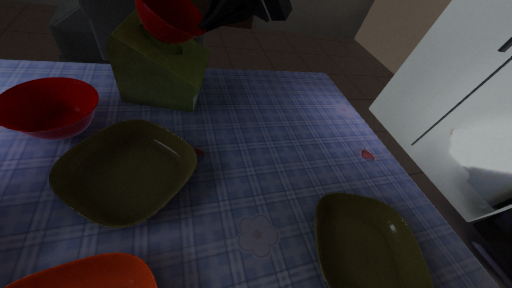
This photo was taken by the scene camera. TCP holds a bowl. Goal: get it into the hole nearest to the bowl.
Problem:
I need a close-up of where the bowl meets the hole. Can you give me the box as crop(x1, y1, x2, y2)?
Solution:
crop(110, 0, 230, 120)
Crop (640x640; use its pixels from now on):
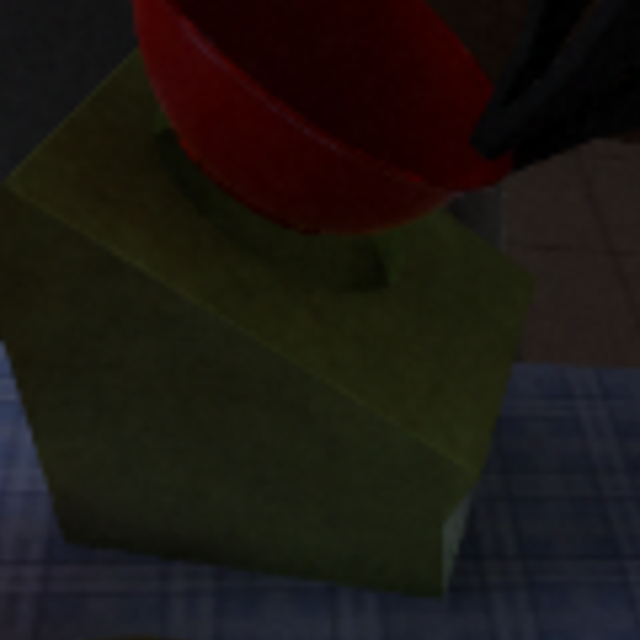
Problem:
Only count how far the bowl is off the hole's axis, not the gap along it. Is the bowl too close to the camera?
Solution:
Yes.
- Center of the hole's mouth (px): [287, 194]
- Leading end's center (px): [267, 163]
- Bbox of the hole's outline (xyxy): [154, 94, 404, 292]
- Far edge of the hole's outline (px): [314, 138]
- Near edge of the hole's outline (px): [256, 257]
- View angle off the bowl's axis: 60°
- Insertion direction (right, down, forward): [-0.65, 0.49, 0.59]
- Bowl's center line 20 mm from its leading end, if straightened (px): [294, 108]
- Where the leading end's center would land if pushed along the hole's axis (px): [249, 200]
